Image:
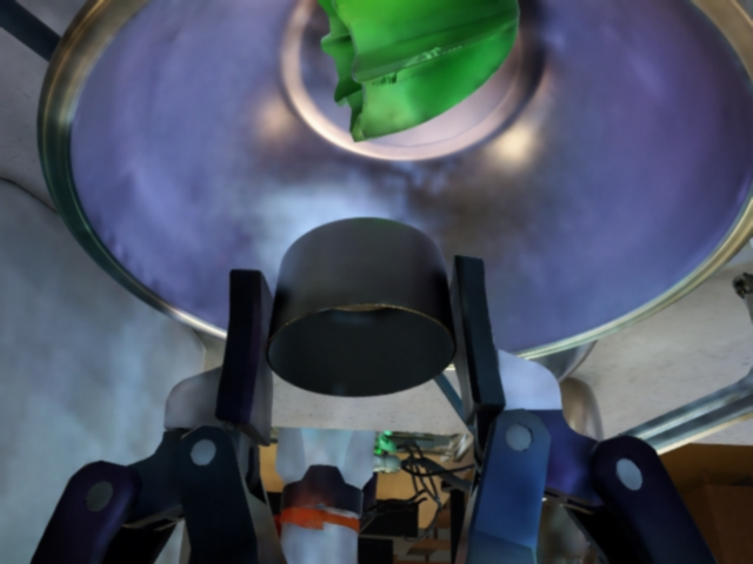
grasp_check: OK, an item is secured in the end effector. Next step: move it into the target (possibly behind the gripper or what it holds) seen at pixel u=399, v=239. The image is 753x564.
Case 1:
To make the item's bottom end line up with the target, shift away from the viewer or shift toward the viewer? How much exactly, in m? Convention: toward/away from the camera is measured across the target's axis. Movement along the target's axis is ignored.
0.0171 m away
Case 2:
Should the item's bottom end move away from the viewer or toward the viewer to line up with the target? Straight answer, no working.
away
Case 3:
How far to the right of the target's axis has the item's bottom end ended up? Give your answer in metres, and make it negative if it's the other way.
-0.0100
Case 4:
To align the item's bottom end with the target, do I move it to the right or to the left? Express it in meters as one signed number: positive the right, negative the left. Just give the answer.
0.0100
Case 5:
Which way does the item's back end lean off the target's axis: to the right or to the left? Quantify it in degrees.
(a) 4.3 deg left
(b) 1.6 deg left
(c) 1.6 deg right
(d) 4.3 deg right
d
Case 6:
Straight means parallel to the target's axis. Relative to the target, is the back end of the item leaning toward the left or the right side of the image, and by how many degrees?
Toward the right side, 4.3 degrees
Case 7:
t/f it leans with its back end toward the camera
true
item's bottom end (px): [362, 268]
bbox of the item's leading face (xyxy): [280, 213, 443, 312]
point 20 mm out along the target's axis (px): [398, 297]
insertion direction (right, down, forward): [0.03, -0.85, 0.53]
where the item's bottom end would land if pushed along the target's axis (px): [366, 201]
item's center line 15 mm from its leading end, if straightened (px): [359, 320]
